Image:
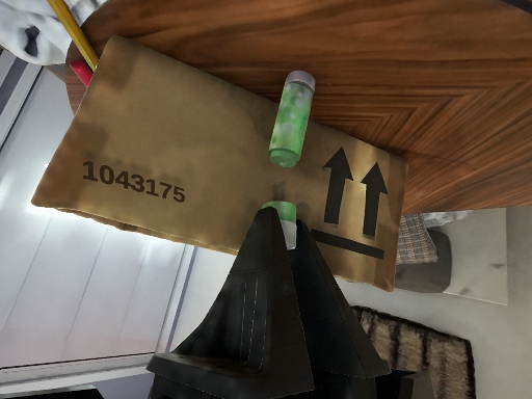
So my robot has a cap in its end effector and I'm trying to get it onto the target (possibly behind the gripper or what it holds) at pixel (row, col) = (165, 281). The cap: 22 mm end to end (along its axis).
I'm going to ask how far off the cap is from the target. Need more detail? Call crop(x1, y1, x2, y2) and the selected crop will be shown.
crop(230, 120, 340, 230)
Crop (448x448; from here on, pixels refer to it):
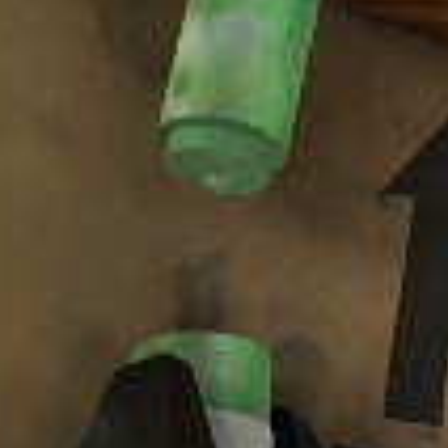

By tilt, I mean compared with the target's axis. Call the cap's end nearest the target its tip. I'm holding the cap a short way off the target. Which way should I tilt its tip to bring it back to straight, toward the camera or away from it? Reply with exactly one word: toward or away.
toward

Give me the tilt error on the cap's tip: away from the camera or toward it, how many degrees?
Away from the camera, 8°

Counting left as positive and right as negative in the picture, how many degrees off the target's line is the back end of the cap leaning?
-8°

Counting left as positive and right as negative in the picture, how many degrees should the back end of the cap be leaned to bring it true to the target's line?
8°

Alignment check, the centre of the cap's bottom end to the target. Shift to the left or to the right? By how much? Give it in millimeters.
left, 4 mm

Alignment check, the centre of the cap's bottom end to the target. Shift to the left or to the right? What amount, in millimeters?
left, 4 mm

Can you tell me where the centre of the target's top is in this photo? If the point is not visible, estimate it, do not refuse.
[212, 186]

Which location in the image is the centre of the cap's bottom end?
[201, 358]

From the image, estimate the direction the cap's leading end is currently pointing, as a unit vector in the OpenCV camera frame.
[0.07, -0.92, 0.39]

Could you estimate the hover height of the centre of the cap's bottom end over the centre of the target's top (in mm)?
24 mm

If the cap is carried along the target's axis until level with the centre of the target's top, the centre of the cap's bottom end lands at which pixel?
[236, 196]
